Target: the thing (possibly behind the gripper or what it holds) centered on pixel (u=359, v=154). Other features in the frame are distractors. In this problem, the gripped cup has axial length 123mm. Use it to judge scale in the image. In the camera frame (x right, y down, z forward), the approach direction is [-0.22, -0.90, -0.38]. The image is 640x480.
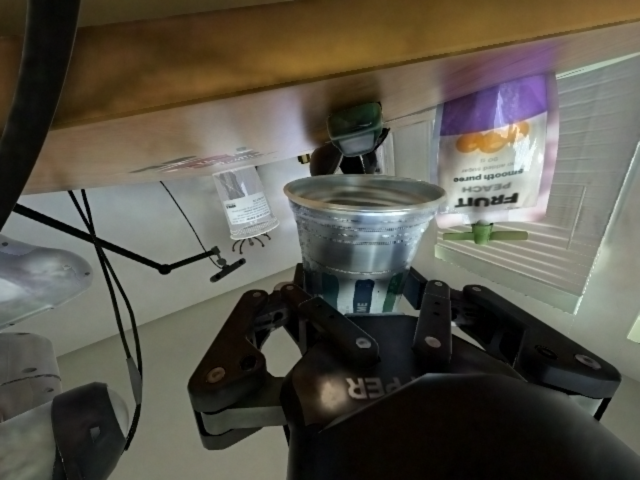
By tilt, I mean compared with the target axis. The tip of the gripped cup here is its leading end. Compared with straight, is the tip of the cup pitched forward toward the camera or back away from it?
The tip is pitched forward toward the camera.
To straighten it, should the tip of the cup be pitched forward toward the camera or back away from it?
The tip should be pitched back away from the camera.
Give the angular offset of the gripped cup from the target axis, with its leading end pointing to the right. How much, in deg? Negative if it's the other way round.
12.9
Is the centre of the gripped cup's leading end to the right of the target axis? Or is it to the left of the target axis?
Left
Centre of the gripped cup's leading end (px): (360, 184)
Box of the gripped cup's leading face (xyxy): [283, 173, 448, 207]
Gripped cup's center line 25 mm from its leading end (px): (356, 221)
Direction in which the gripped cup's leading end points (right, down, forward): [0.00, -0.89, -0.45]
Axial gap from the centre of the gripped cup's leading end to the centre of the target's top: 17.3 mm
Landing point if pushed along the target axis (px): (356, 155)
